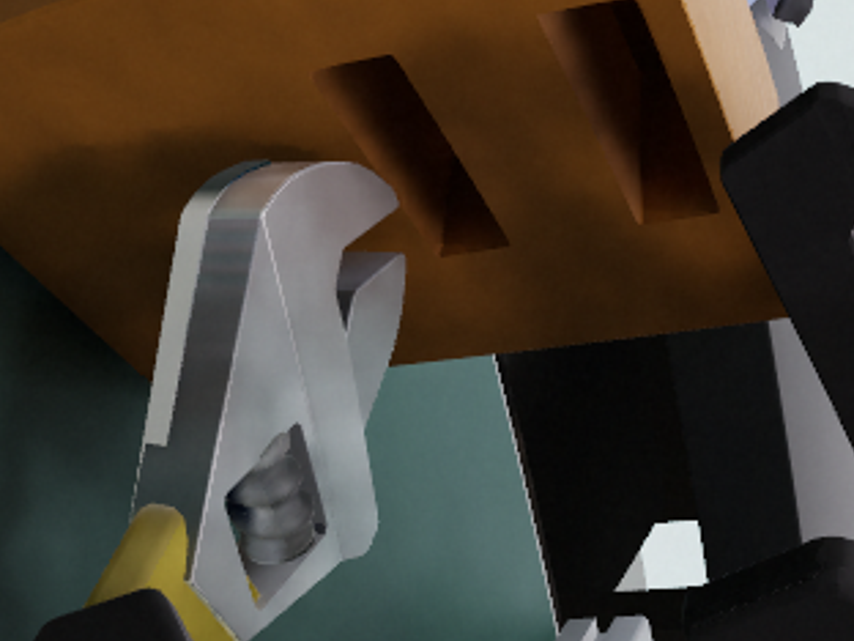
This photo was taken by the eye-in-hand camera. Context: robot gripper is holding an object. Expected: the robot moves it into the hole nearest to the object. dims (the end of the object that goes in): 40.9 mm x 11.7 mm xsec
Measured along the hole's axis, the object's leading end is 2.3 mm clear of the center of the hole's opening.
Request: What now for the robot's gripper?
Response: Swing the object's tail end 12.8° to the right and 3.4° further from the camera, pivoting on its leading end. Turn it 4.1° anticlockwise, as seen from its tail end. Move the object 6.6 mm to the right and 4.4 mm nearer to the camera. Then slide it straight in.
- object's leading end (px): (364, 188)
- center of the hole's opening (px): (416, 164)
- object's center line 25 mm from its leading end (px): (293, 320)
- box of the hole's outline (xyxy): [306, 51, 512, 258]
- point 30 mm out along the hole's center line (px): (385, 348)
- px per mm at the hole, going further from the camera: 4.7
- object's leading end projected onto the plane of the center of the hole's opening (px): (366, 175)
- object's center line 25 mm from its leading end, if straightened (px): (333, 338)
